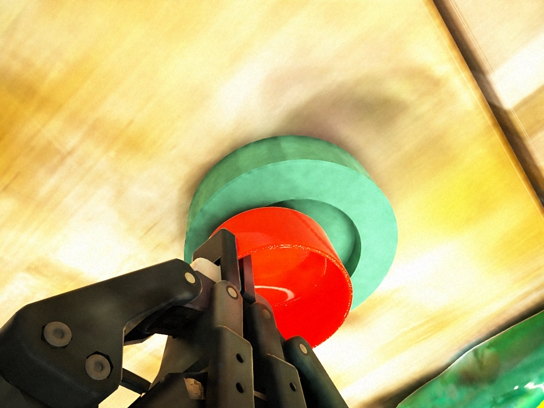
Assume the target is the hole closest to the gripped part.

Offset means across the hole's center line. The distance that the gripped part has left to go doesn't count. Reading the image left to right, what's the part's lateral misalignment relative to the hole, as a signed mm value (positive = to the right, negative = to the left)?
-15.0 mm
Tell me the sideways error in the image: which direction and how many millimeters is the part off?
Left, 15.0 mm
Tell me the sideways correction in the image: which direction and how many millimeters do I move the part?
Right, 15.0 mm
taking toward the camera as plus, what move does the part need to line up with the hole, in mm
-5.2 mm
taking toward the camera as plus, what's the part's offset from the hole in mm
+5.2 mm
